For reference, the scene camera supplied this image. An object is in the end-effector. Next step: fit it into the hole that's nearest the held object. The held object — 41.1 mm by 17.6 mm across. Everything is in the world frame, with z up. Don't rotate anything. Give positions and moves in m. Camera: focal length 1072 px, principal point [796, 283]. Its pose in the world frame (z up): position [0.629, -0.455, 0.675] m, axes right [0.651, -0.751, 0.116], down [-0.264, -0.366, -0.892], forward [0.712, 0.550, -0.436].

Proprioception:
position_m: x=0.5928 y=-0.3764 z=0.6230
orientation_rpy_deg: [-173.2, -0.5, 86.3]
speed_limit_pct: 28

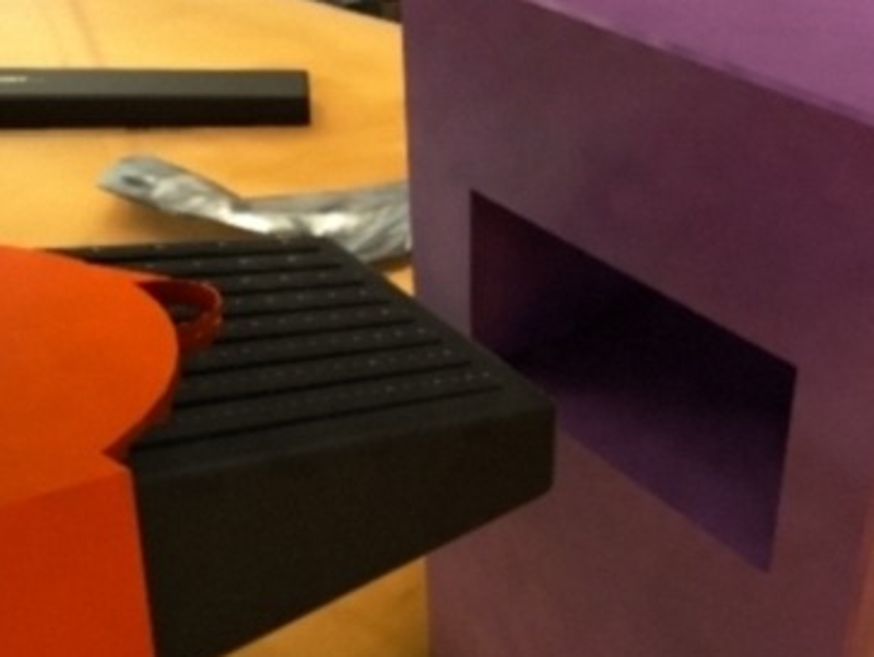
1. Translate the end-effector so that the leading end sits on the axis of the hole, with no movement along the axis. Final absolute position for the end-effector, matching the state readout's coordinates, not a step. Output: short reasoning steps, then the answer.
Now at x=0.5928 y=-0.3764 z=0.6230
Move by x=0.0000 y=-0.0063 z=-0.0044
x: 0.5928 + 0.0000 = 0.5928
y: -0.3764 - 0.0063 = -0.3827
z: 0.6230 - 0.0044 = 0.6186
Answer: x=0.5928 y=-0.3827 z=0.6186
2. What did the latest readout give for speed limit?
28%
